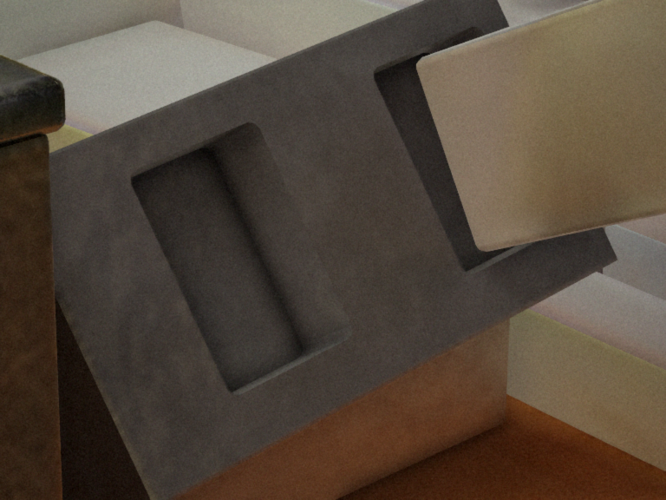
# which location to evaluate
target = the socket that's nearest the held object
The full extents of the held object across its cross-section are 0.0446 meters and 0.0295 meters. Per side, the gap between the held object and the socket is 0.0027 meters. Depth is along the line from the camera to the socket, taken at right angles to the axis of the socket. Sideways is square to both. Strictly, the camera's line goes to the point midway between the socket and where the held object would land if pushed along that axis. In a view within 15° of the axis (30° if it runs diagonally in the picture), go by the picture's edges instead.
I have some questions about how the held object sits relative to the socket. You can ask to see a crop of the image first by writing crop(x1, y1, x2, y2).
crop(260, 20, 650, 410)
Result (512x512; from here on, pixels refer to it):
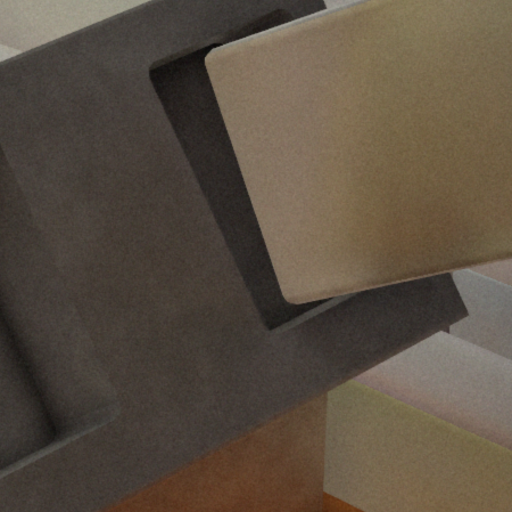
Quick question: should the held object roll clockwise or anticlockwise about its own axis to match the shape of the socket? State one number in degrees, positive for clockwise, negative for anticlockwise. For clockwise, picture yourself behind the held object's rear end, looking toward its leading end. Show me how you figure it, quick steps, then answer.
Across its leading end, its midline runs from (261, 33) to (344, 281)
Matched to the socket, that would run from (256, 35) to (349, 279)
So it's rolled about 3° clockwise
So: -3
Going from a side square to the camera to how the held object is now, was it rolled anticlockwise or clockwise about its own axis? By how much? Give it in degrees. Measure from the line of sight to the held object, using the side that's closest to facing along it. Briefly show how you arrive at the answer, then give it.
Across its leading end, its midline runs from (261, 33) to (344, 281)
Square to the camera, that would run from (268, 30) to (337, 284)
So it's rolled about 4° anticlockwise
So: 4 deg anticlockwise
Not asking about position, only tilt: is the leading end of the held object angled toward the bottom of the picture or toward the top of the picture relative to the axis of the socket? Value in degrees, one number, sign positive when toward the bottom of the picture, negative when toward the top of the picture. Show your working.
Leading end at (303, 157)
30 mm back along its center line: (420, 125)
If it were straight, that would be at (415, 105)
The difference has a component of 20.2 px toward the bottom of the picture
At about 6.23 px/mm, that's 20.2 / 6.23 = 3.2 mm
Its rear end leans asin(3.2 / 30) = 6° that way, so its leading end points toward the top of the picture
So: -6
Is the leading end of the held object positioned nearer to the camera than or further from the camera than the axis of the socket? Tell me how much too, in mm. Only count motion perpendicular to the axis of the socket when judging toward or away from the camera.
0.8 mm further
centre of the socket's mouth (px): (279, 168)
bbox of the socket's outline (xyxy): [143, 4, 409, 338]
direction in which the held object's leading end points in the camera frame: [-0.57, 0.13, 0.81]
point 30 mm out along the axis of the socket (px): (389, 117)
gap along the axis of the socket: 5.7 mm
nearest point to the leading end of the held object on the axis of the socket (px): (299, 159)
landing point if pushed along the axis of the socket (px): (282, 167)
